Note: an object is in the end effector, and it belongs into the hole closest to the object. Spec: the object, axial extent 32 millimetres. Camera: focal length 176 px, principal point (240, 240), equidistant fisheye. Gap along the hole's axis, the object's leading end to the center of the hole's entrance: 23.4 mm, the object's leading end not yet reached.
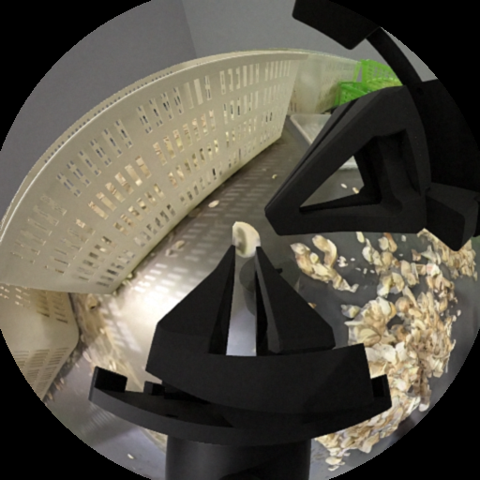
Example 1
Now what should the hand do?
Tilt the object's rear end 11° away from the camera, pivoting on its leading end. Move the object 0.0140 m right and 0.0056 m away from the camera. Then guide it straight in.
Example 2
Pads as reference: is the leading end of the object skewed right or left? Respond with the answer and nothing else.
Right
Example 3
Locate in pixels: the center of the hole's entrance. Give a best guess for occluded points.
(269, 272)
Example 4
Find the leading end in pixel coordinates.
(248, 256)
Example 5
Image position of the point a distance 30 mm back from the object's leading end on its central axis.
(242, 223)
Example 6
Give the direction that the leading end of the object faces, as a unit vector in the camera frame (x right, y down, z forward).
[0.14, 0.70, 0.70]
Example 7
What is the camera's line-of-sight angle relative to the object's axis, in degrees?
40°
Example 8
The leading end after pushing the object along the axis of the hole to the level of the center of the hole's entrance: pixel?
(252, 279)
